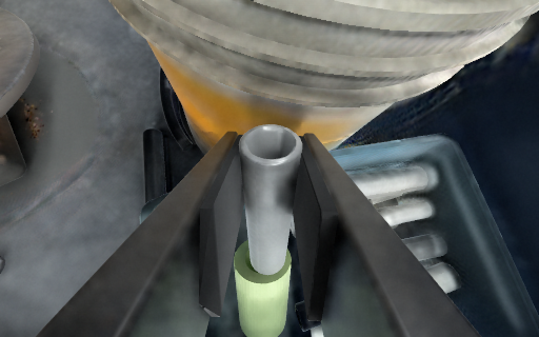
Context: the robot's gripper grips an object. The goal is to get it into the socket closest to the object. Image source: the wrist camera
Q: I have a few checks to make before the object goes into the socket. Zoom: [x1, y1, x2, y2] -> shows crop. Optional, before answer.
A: [180, 127, 390, 337]
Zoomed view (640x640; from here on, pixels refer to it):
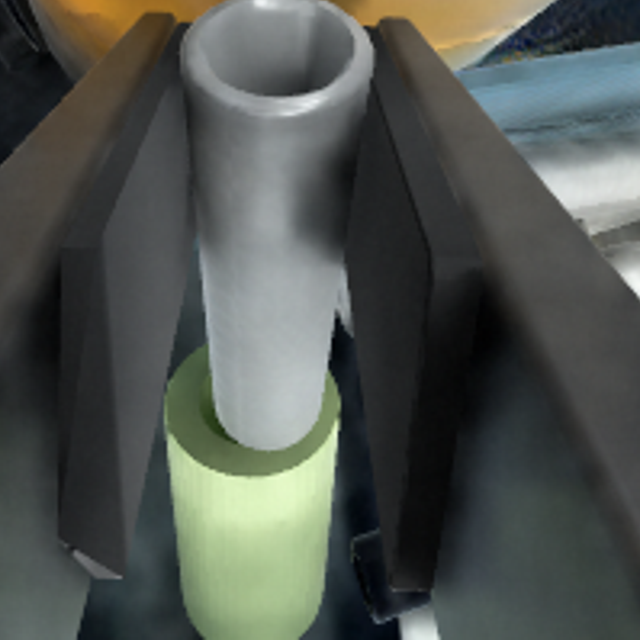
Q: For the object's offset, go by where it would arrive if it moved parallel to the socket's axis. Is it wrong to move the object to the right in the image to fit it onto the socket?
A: Yes
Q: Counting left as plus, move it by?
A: 3 mm
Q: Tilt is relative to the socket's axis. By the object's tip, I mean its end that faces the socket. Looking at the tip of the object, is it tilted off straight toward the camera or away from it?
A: Away
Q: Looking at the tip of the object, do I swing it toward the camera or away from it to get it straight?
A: Toward
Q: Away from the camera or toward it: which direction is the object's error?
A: Toward the camera.
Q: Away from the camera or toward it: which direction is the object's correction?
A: Away from the camera.
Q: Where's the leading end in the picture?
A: (267, 397)
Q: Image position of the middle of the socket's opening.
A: (252, 397)
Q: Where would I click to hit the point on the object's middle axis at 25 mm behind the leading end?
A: (269, 327)
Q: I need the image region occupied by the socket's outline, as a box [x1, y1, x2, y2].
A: [198, 355, 305, 445]
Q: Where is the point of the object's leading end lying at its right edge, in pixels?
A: (321, 397)
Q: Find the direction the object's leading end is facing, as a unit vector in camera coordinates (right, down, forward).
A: [-0.02, 0.69, 0.72]
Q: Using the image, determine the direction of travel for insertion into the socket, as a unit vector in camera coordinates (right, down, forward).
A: [-0.01, 0.86, 0.52]
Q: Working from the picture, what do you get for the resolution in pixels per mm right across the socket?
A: 5.4
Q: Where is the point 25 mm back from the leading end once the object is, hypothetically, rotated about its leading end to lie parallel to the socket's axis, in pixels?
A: (269, 293)
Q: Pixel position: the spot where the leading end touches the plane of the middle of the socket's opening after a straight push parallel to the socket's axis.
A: (267, 416)
